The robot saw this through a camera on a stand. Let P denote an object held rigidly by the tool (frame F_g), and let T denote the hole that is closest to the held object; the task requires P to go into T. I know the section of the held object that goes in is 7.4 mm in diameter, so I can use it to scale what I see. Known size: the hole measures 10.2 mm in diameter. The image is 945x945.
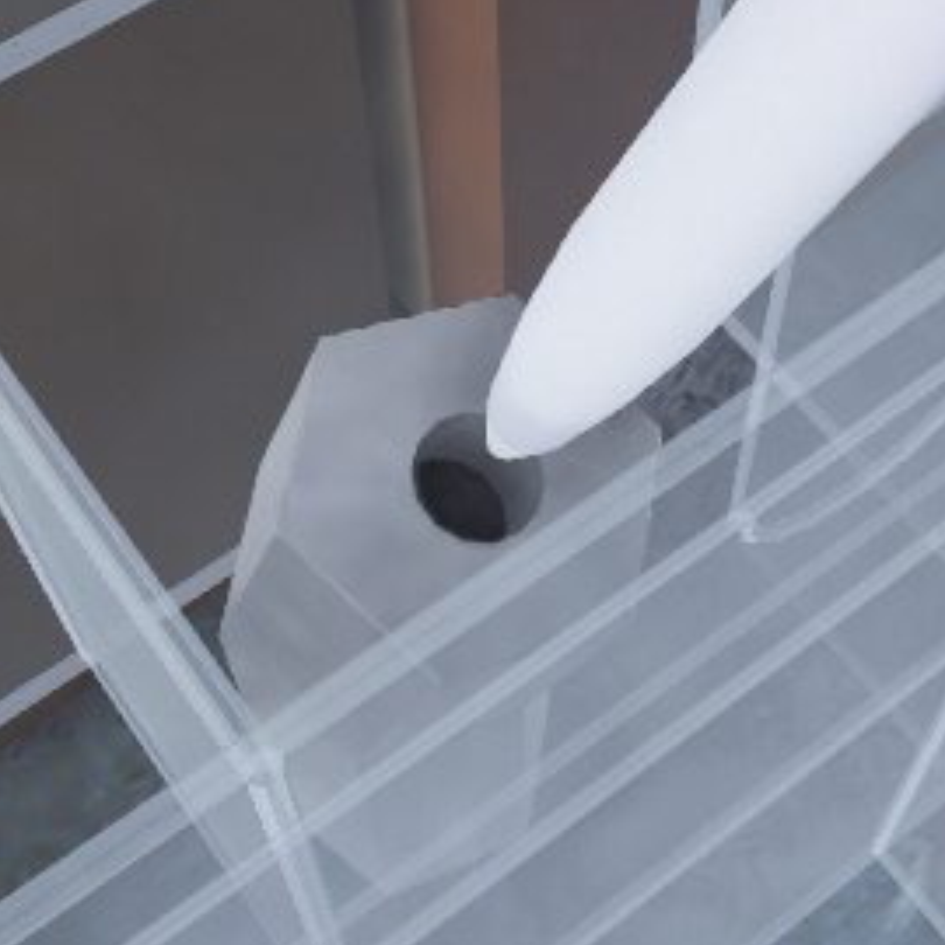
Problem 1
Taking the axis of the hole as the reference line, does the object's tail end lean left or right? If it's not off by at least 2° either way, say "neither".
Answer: neither
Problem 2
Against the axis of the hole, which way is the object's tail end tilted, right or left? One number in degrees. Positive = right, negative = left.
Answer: 1
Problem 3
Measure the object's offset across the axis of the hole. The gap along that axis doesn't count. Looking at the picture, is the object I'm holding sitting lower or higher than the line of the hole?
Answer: higher
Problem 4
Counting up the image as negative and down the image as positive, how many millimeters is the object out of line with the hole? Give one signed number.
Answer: -2.4 mm
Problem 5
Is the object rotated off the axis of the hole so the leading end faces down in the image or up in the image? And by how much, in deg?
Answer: Down, 1°
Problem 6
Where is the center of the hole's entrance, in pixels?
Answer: (478, 476)
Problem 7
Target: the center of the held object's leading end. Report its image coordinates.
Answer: (503, 442)
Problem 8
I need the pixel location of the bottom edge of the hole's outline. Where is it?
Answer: (477, 543)
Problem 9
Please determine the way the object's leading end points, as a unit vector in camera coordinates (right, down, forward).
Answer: [-0.31, 0.40, 0.86]
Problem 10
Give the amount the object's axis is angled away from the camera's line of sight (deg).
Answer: 26°
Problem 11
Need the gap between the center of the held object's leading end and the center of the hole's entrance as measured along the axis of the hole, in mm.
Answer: 1.2 mm
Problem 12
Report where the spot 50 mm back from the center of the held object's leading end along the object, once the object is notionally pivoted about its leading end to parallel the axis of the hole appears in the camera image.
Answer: (761, 120)
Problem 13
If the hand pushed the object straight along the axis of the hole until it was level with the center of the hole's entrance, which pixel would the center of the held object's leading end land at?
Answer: (499, 448)
